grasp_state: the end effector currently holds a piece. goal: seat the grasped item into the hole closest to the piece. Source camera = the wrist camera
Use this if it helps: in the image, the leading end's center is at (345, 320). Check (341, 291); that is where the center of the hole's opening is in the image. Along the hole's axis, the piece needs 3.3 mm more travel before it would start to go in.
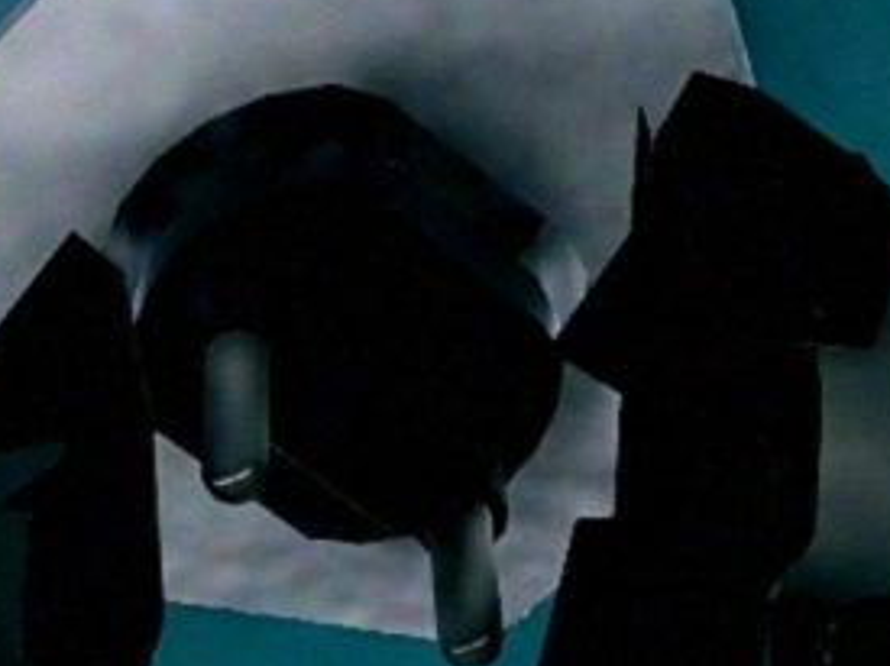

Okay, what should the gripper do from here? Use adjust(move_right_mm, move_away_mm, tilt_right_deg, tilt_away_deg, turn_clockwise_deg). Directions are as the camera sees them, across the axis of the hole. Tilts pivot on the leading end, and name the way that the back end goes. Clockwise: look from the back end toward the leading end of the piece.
adjust(-0.2, 0.0, 0, 4, 0)
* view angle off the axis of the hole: 37°
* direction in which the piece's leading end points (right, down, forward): [-0.03, -0.45, 0.89]
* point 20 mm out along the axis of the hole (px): (347, 480)
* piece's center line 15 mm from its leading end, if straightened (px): (349, 463)
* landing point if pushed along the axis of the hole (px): (344, 291)
